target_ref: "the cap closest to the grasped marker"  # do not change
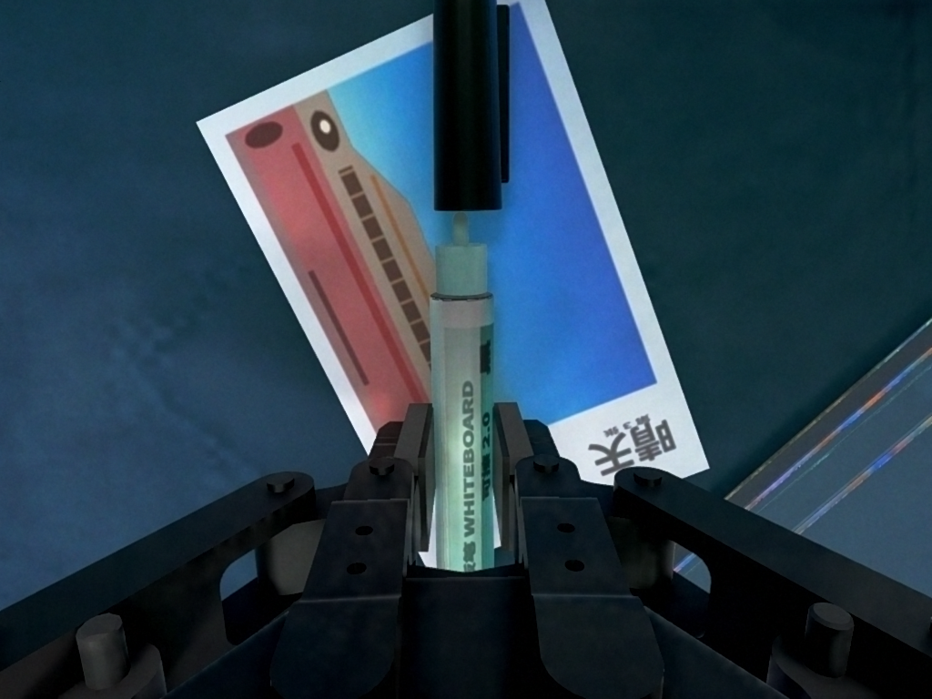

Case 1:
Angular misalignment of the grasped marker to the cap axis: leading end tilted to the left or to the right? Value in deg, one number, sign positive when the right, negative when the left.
0
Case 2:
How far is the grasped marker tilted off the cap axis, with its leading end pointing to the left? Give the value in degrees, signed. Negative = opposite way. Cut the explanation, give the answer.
0
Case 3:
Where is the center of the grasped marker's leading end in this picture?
(460, 211)
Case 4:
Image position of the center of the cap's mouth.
(468, 210)
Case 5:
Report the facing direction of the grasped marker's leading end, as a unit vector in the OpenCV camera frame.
[-0.01, -0.97, -0.25]
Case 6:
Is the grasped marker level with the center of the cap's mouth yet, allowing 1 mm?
yes
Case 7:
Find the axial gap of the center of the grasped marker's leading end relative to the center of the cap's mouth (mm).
0.3
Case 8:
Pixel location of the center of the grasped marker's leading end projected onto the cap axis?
(468, 211)
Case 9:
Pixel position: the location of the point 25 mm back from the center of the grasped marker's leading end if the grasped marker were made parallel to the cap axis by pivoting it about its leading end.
(462, 314)
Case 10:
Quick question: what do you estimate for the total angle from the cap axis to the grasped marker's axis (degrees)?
1
